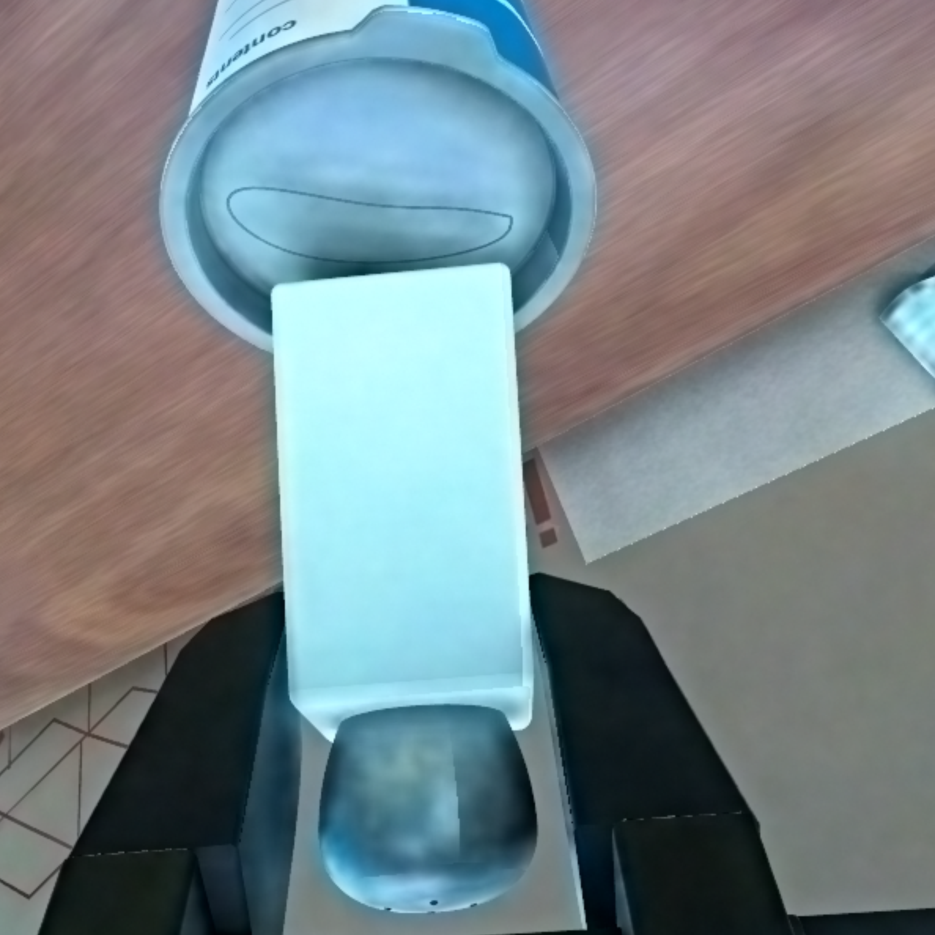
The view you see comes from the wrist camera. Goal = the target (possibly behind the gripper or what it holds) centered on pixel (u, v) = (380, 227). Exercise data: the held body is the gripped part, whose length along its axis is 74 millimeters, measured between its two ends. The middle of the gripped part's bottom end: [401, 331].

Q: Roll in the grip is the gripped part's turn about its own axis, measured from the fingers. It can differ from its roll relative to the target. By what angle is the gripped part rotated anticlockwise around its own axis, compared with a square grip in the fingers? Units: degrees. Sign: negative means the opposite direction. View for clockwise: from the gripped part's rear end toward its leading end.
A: 0
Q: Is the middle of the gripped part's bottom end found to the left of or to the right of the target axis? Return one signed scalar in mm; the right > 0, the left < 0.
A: 2.4
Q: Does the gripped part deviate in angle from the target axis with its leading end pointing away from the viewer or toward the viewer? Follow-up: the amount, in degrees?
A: 14 degrees toward
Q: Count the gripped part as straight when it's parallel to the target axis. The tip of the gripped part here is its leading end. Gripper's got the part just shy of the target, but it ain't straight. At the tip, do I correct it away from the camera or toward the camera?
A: Away
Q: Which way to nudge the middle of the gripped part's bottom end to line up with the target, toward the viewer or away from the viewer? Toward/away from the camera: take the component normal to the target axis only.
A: Toward
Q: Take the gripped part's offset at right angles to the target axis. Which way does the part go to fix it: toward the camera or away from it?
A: Toward the camera, 17.4 mm.
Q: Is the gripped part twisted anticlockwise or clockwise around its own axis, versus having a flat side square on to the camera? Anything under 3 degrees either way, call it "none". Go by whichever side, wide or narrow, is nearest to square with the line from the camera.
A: Anticlockwise
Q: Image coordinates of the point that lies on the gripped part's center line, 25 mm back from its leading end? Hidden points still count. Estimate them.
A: [409, 484]
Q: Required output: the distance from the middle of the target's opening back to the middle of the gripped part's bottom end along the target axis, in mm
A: 5.2
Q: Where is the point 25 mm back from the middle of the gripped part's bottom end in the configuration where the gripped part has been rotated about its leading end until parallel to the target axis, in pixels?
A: [408, 461]
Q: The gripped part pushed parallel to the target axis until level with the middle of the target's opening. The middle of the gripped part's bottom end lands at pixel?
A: [399, 308]
